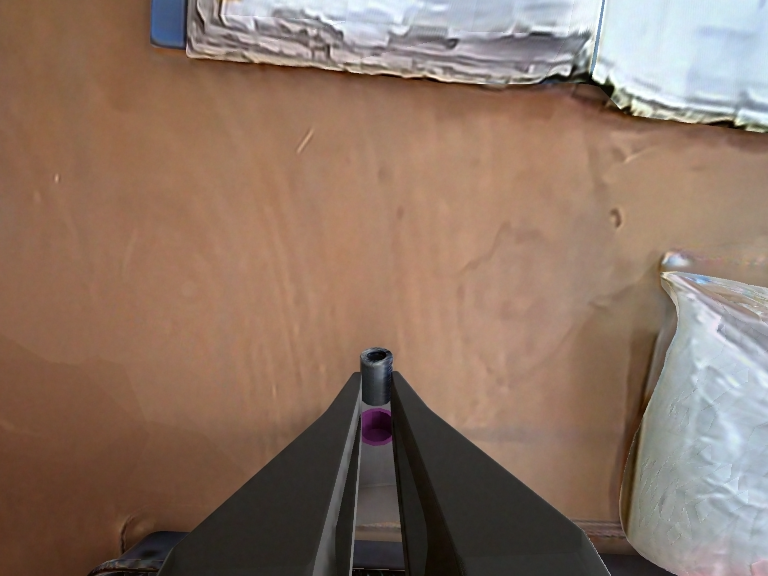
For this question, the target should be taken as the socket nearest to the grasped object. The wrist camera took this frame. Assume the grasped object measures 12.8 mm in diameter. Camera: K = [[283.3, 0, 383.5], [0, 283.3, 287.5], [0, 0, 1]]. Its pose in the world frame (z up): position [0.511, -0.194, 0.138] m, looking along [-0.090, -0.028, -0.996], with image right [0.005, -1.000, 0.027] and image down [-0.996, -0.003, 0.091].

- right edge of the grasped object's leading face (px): (392, 396)

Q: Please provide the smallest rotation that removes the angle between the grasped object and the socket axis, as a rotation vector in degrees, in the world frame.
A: [0, -5, 0]

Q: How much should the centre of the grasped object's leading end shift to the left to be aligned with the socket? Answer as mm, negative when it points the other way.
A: 0
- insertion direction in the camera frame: [-0.01, 0.92, 0.39]
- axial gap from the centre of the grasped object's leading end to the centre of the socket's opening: 20 mm
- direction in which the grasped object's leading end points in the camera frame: [-0.01, 0.95, 0.30]

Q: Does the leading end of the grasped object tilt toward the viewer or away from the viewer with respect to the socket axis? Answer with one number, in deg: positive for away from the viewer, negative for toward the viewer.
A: -5
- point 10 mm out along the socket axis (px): (377, 408)

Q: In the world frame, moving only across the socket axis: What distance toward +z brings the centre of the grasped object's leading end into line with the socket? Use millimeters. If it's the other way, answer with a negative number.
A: -4
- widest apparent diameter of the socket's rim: 37 px
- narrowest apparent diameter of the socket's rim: 30 px
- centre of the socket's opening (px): (377, 425)
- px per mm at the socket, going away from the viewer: 1.9
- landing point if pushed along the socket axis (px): (376, 433)

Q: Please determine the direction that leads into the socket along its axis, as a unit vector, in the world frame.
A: [-0.95, 0.00, -0.30]
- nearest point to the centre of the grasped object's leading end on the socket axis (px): (377, 389)
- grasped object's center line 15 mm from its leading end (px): (376, 363)
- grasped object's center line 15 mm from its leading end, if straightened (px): (376, 365)

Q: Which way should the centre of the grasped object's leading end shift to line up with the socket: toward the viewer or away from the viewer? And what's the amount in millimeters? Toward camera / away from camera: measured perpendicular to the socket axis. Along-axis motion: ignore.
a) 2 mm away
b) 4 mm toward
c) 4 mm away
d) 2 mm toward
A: c
